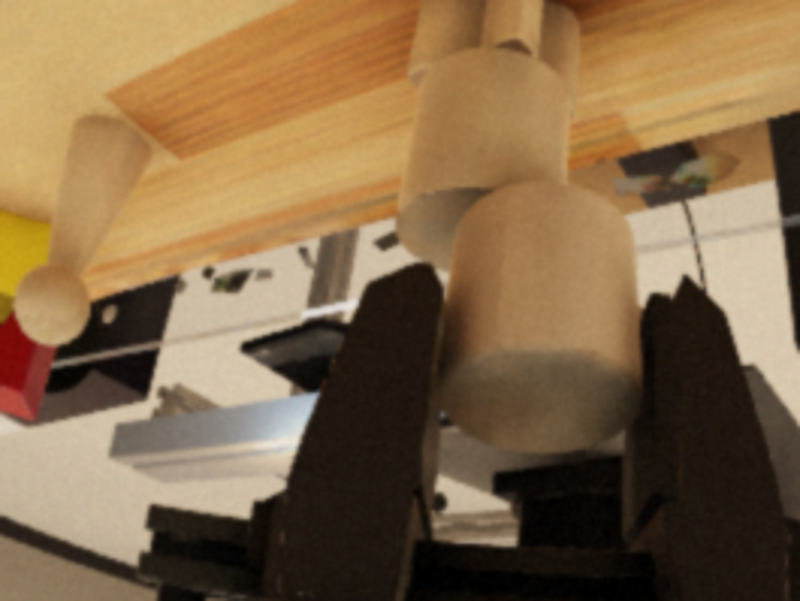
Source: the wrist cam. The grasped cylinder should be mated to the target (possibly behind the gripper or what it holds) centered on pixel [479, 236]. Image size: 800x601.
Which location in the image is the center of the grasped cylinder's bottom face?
(545, 243)

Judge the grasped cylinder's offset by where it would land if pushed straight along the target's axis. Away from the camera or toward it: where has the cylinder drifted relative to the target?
Toward it

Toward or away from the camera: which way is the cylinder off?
Toward the camera

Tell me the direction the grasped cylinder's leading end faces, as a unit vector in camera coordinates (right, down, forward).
[0.00, -0.70, 0.72]

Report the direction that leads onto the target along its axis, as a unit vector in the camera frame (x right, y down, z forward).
[0.02, -0.82, 0.58]

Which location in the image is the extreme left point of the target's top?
(394, 229)

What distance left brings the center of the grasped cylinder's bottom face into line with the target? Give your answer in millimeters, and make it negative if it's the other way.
10.8

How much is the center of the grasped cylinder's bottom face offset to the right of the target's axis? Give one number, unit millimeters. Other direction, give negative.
10.8

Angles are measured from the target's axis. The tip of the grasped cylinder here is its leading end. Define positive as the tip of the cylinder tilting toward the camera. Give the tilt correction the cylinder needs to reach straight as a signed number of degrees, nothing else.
11

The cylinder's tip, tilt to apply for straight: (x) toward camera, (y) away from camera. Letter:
x

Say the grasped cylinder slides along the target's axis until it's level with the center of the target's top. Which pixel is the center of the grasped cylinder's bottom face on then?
(546, 224)

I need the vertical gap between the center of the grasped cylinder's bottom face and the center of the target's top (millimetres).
3.6 mm

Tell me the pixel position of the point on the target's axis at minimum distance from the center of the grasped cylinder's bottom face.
(477, 255)
